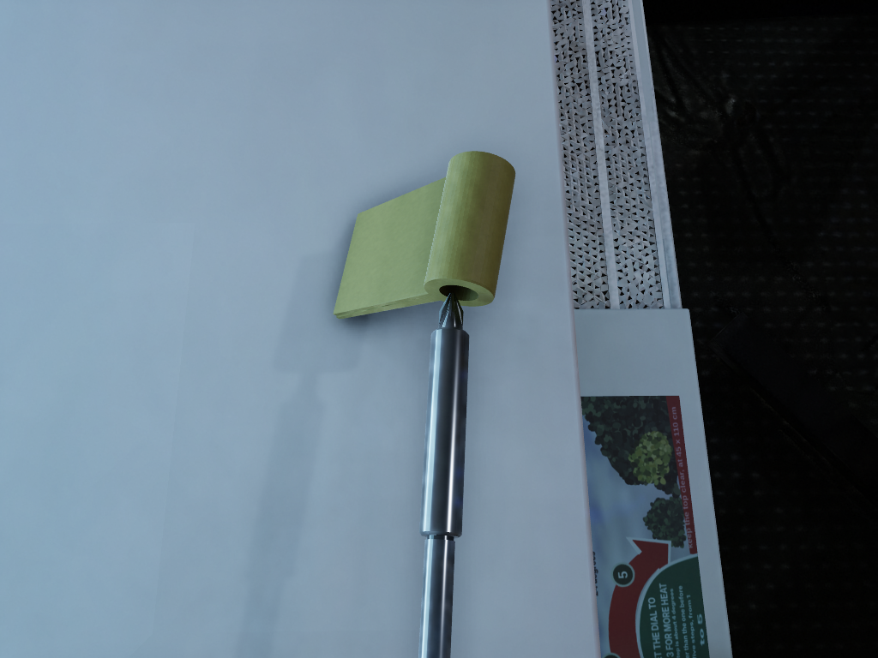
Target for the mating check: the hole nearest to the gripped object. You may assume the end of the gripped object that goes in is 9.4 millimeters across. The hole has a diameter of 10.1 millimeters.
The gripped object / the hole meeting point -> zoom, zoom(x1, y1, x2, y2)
zoom(360, 220, 520, 380)
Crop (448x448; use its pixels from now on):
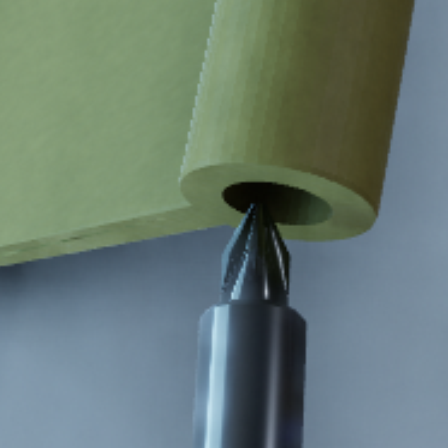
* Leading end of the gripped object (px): [259, 204]
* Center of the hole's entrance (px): [277, 203]
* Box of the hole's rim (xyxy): [221, 181, 333, 225]
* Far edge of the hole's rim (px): [273, 222]
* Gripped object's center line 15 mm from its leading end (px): [251, 359]
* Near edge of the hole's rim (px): [281, 183]
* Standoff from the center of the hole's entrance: 0 mm
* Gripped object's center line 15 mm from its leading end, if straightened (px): [228, 361]
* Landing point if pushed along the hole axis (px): [259, 202]

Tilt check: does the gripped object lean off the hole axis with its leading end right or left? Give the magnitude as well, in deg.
Left, 7 degrees

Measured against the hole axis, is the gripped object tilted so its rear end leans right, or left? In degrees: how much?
Right, 7 degrees

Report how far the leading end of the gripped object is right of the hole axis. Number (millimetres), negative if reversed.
-2

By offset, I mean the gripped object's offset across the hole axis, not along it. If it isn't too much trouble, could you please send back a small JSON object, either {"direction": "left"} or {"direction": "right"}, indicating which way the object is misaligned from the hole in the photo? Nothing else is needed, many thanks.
{"direction": "left"}

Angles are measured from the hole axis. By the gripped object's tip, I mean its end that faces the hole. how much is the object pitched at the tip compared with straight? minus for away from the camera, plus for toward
-5°

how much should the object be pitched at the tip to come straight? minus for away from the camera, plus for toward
+5°
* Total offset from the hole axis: 2 mm
